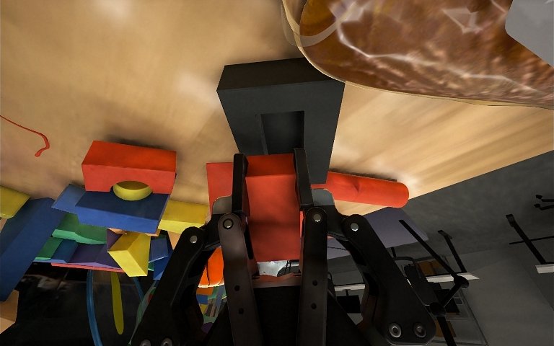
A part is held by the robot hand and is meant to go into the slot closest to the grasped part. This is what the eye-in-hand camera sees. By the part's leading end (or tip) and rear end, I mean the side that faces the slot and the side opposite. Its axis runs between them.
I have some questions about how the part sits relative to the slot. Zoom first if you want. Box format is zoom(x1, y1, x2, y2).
zoom(170, 90, 400, 320)
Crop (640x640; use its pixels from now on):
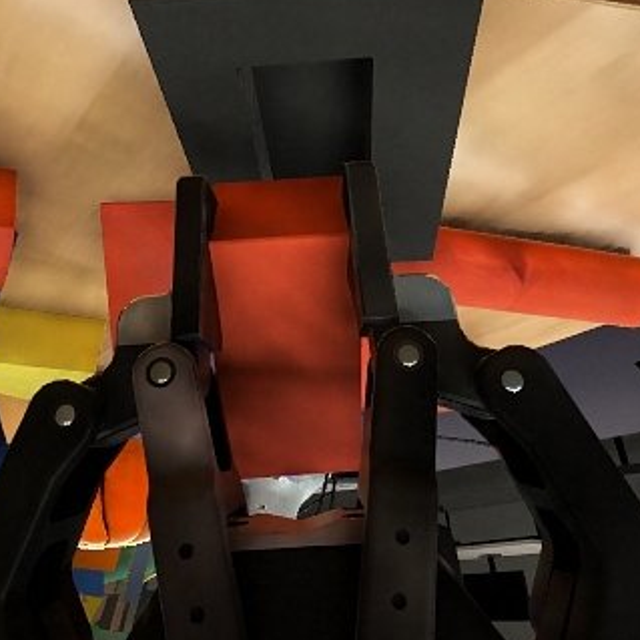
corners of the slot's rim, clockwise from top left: (236, 67), (373, 56), (369, 224), (272, 230)
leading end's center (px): (285, 291)
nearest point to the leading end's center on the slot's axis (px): (316, 258)
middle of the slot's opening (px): (314, 158)
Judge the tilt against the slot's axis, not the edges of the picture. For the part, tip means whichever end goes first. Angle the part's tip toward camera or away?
toward
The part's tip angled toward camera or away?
away
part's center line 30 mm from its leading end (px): (288, 351)
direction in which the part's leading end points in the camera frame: [-0.05, -0.43, 0.90]
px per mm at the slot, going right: 3.0
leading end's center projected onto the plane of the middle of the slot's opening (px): (286, 195)
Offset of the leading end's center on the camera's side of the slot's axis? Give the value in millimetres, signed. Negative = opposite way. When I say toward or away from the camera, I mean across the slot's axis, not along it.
-18.5
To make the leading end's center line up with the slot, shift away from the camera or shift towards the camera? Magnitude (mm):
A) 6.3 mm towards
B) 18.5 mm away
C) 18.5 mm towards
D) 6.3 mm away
C
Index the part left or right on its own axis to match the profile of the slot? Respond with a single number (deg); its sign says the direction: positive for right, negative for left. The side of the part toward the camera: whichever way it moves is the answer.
-3
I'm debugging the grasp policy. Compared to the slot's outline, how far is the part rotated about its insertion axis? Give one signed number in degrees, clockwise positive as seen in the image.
3°
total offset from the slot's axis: 20.8 mm
